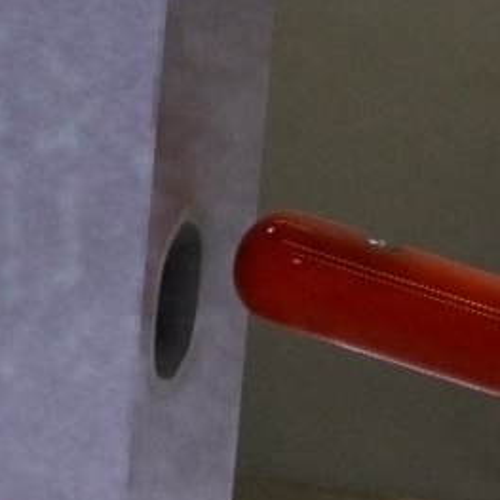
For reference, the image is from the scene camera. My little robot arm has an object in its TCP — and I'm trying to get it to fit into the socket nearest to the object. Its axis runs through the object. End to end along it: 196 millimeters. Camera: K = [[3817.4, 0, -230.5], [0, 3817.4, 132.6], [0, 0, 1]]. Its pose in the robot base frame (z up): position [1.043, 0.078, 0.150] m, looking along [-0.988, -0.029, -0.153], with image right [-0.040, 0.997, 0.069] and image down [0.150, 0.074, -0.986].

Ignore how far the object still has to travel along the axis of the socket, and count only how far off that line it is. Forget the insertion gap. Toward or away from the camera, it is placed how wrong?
Too far away from the camera

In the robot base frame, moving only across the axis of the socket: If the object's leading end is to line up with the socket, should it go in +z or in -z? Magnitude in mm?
-z, 6.0 mm

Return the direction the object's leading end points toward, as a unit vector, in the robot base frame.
[-0.26, -0.94, 0.21]

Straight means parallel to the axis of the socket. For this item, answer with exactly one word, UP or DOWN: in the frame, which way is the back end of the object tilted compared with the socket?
DOWN

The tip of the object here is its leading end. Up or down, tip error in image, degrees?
Up 11°

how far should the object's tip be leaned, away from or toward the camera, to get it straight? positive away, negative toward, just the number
+4°

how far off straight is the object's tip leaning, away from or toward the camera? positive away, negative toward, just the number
-4°

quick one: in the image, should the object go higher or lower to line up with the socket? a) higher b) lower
b
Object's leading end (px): [237, 249]
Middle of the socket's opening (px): [178, 301]
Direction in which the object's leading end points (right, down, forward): [-0.92, -0.31, 0.25]
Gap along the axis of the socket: 5.3 mm
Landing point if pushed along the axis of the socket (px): [194, 244]
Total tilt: 12°
